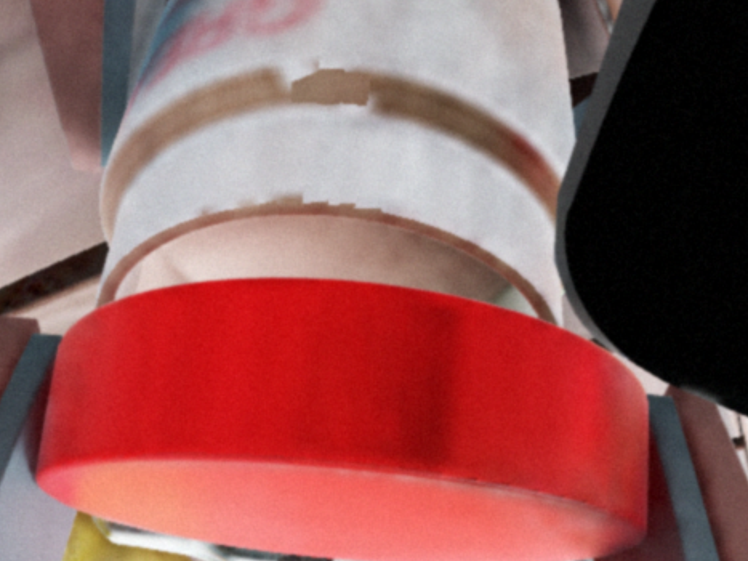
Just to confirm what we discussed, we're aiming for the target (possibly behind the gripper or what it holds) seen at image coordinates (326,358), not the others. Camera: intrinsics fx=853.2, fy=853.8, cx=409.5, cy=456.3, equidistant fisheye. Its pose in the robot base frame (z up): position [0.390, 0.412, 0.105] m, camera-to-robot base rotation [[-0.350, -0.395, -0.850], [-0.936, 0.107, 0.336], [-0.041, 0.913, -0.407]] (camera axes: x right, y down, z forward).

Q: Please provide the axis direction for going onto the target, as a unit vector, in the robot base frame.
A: [0.00, 0.00, -1.00]
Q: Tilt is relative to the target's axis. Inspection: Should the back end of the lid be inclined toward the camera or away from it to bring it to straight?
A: The back end should be inclined 11° toward the camera.
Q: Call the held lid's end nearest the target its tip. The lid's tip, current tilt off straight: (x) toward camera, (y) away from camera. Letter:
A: x
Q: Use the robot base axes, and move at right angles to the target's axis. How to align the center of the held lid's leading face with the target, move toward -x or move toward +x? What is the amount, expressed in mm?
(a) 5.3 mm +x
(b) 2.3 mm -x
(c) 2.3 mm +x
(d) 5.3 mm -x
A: d
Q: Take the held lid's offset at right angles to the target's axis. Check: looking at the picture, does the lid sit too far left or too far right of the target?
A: Too far right
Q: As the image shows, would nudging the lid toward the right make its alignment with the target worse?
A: Yes
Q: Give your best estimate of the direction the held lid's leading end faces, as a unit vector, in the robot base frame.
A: [0.17, -0.10, -0.98]
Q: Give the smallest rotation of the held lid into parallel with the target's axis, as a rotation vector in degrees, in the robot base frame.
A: [6, 10, 0]
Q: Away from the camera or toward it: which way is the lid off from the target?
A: toward
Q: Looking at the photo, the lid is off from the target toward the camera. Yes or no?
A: Yes
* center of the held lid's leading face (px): (350, 400)
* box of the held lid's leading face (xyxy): [59, 275, 647, 466]
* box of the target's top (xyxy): [95, 204, 563, 455]
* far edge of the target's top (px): (320, 454)
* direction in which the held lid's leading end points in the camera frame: [0.07, -0.97, 0.23]
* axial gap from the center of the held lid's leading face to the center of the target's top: 8.6 mm
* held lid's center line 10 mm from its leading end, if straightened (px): (343, 497)
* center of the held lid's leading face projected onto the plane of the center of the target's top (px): (357, 324)
